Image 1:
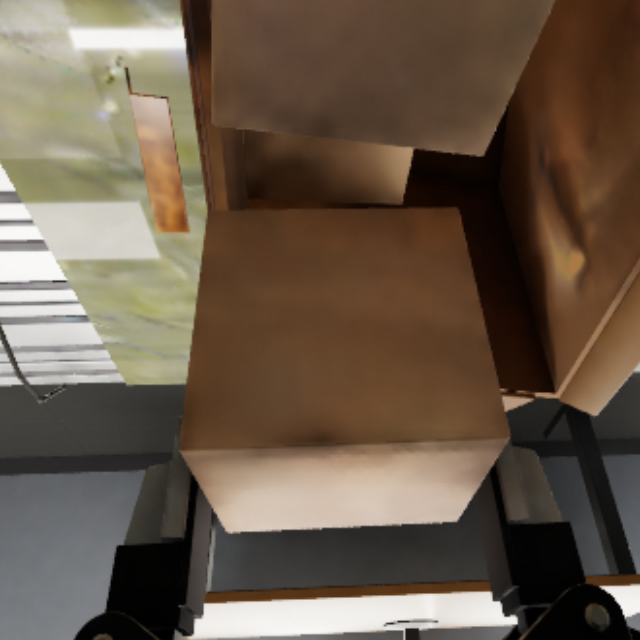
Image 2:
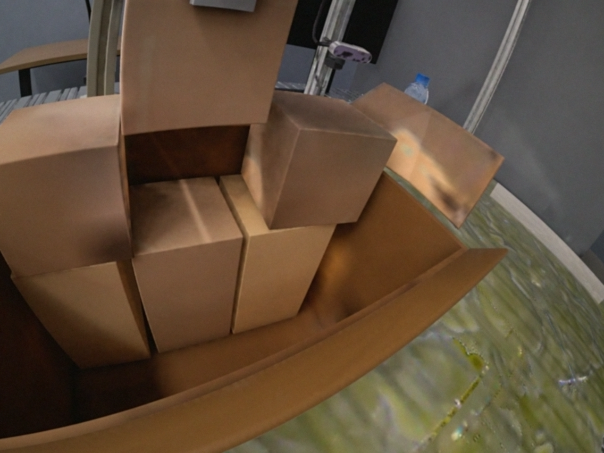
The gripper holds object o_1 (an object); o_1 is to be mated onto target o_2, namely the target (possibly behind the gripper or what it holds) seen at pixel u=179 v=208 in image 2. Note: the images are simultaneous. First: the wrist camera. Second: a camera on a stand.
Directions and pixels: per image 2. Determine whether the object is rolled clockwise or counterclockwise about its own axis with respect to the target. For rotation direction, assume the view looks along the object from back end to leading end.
counterclockwise
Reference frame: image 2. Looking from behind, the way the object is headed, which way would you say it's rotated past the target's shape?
Counterclockwise.
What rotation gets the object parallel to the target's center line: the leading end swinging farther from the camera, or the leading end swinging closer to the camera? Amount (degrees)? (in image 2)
1.0° closer
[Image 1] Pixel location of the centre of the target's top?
x=330, y=138
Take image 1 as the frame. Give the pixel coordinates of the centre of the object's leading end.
x=334, y=280
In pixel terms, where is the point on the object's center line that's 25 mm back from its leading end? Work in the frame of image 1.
x=338, y=362
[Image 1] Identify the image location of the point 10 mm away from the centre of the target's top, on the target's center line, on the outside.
x=330, y=159
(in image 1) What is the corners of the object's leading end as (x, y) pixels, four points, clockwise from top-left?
x=206, y=208, x=461, y=205, x=427, y=332, x=236, y=337
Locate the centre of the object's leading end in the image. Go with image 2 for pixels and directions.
x=183, y=101
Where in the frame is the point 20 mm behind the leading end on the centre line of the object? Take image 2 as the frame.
x=187, y=56
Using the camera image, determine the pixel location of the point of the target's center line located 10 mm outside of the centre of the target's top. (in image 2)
x=179, y=193
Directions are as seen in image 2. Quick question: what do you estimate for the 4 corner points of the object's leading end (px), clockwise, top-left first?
x=119, y=87, x=221, y=82, x=267, y=124, x=122, y=136
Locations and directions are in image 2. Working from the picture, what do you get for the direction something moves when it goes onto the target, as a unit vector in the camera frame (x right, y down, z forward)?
[-0.25, 0.74, 0.62]
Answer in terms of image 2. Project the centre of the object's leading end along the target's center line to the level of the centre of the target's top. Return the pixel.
x=179, y=208
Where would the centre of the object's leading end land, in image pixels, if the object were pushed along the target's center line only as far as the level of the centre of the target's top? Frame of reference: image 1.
x=330, y=139
